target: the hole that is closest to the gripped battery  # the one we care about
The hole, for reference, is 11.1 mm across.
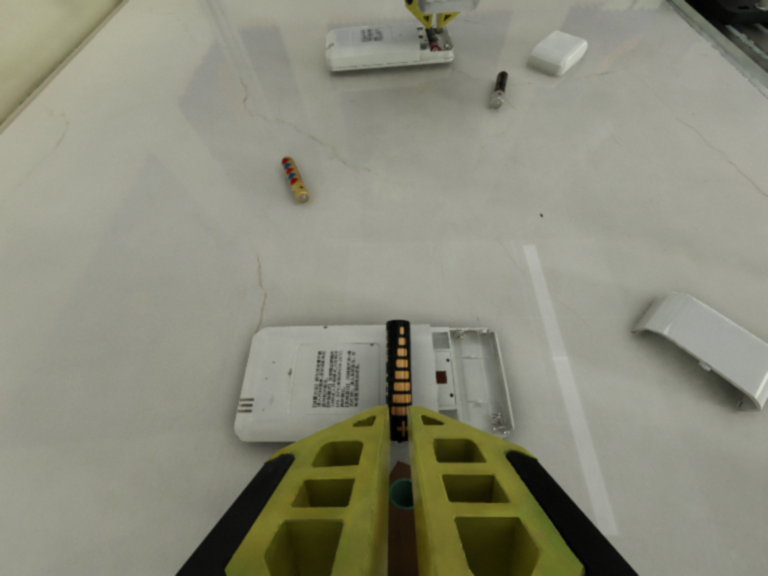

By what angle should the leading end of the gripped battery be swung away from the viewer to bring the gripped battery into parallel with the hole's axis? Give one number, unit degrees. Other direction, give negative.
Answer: 24
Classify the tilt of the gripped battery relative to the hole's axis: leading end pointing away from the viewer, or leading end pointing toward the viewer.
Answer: toward
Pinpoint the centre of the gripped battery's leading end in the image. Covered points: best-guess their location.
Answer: (399, 442)
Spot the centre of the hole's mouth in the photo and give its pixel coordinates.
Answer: (405, 493)
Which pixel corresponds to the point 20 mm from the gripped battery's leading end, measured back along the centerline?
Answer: (398, 384)
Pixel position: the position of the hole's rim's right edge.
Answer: (420, 493)
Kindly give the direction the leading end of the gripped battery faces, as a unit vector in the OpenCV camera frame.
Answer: [-0.01, 0.95, -0.31]
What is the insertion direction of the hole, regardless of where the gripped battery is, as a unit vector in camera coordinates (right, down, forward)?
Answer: [0.02, 0.99, 0.11]
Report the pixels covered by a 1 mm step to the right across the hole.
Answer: 2.7
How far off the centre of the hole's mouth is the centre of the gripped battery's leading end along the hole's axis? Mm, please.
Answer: 20.6 mm
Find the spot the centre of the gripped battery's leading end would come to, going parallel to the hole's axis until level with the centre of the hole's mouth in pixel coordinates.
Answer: (400, 493)
